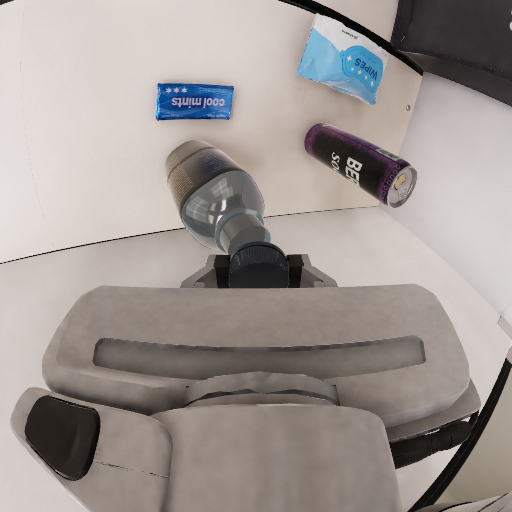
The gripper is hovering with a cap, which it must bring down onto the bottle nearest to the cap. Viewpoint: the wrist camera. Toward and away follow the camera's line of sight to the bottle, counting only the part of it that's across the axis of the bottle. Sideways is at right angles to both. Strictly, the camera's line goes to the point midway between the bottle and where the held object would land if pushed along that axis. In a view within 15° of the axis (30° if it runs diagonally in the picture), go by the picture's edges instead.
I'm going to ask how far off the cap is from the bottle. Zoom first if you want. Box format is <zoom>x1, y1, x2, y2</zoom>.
<zoom>190, 210, 300, 320</zoom>
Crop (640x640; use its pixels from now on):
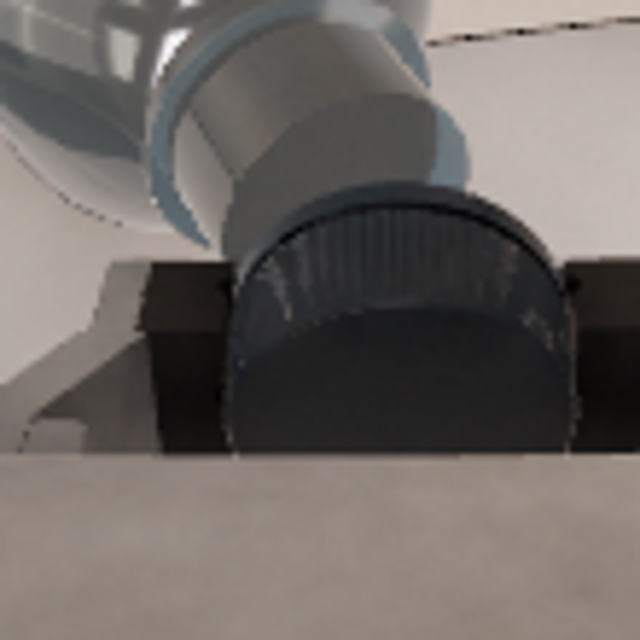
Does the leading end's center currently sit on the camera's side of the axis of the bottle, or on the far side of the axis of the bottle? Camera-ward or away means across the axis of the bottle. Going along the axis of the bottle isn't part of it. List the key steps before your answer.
Leading end at [399, 317], bottle at [349, 209]
Gap along the axis ≈ 12.1 mm
Pushed straight on, it lands at [354, 253]
Its miss has a component of 39.5 px away from the camera
Scale that way ≈ 5.6 px/mm
Offset = 39.5 / 5.6 = 7.1 mm
Answer: far side
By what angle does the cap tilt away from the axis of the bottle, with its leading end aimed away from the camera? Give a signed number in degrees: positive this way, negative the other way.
16
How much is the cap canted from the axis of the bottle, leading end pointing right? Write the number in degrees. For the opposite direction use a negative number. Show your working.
Leading end at [399, 317]
10 mm back along its center line: [400, 376]
If it were straight, that would be at [440, 374]
The difference has a component of 33.6 px left
At about 8.94 px/mm, that's 33.6 / 8.94 = 3.8 mm
Its back end leans asin(3.8 / 10) = 22° that way, so its leading end points right
Answer: 22
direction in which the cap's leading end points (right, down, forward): [0.00, -0.63, 0.77]
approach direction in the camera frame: [-0.45, -0.62, 0.65]
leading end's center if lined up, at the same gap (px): [395, 272]
